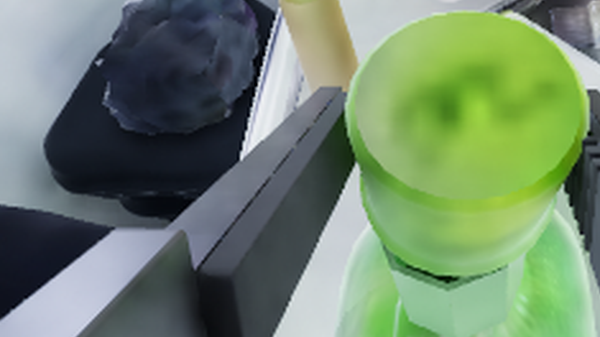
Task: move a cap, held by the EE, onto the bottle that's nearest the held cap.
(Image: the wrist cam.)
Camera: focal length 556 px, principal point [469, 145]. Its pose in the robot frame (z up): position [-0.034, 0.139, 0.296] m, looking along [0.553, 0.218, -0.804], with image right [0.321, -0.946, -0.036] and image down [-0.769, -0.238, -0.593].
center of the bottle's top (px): [450, 216]
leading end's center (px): [458, 181]
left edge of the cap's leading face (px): [360, 192]
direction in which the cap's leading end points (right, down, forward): [-0.01, 0.46, 0.89]
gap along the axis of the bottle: 8.0 mm
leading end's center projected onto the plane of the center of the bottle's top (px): [460, 202]
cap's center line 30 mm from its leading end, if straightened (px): [448, 71]
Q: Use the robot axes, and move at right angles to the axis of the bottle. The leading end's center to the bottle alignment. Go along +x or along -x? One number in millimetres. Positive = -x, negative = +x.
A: 3.6
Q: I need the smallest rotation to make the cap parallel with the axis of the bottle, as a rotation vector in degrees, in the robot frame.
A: [-5, 8, 0]
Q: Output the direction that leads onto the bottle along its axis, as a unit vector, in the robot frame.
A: [0.00, 0.00, -1.00]
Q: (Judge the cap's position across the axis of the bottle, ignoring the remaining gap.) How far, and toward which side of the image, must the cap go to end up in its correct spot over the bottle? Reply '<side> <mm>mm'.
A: left 2.4mm
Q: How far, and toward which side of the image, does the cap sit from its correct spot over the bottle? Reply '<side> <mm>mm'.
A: right 2.4mm
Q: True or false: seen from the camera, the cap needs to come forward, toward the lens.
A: True
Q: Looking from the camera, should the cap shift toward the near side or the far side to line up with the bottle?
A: Near side
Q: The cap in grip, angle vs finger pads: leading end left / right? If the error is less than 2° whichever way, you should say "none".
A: none
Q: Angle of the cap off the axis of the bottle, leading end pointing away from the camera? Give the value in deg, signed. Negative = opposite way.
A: 9
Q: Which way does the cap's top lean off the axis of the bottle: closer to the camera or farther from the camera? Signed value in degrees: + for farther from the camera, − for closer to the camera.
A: -9
